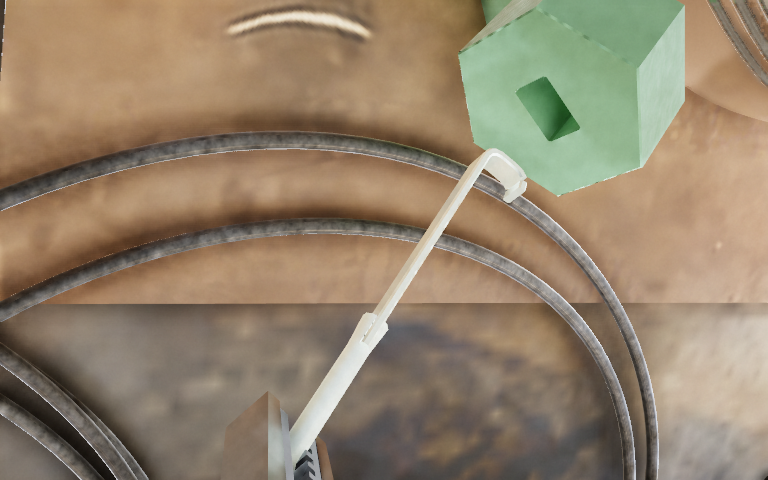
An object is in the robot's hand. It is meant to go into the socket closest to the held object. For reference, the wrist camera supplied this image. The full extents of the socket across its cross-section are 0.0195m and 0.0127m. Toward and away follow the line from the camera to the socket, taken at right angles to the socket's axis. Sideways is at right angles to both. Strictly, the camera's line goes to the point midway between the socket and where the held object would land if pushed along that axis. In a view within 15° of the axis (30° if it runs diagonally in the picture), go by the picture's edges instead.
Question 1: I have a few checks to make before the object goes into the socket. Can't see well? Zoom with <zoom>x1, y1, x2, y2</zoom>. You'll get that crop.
<zoom>370, 70, 690, 390</zoom>
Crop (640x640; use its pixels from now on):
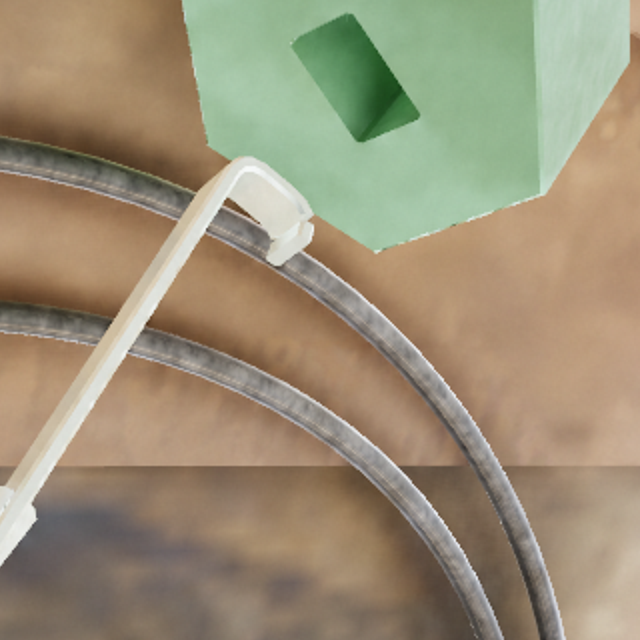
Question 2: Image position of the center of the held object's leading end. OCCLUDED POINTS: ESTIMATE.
(269, 190)
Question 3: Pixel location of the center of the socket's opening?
(354, 79)
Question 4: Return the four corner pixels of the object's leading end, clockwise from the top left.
(219, 176), (251, 148), (319, 205), (285, 231)
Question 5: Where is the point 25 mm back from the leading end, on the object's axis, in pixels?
(192, 315)
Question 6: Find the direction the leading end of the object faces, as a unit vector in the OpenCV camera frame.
[0.48, -0.69, 0.55]
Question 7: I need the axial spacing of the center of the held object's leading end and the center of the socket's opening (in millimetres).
31.8
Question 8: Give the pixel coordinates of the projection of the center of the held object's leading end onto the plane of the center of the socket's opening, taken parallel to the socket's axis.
(365, 73)
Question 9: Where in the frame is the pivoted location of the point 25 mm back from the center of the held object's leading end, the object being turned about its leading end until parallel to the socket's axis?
(181, 298)
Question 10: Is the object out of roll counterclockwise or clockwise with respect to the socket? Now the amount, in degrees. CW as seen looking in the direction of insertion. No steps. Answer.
13° counterclockwise
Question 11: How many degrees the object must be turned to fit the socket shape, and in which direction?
13° clockwise
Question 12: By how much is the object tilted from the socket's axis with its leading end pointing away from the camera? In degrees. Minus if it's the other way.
-3
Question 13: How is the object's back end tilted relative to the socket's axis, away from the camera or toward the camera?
Away
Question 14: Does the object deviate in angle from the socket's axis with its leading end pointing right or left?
Left
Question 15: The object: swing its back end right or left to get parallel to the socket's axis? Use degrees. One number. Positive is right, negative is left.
-6
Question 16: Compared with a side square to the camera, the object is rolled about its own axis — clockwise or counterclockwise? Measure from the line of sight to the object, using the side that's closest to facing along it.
Clockwise
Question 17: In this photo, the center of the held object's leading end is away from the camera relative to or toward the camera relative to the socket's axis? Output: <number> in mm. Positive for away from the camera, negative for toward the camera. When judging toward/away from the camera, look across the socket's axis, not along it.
-2.1
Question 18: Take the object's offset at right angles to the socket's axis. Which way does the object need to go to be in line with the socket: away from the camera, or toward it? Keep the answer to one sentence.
It needs to go away from the camera.
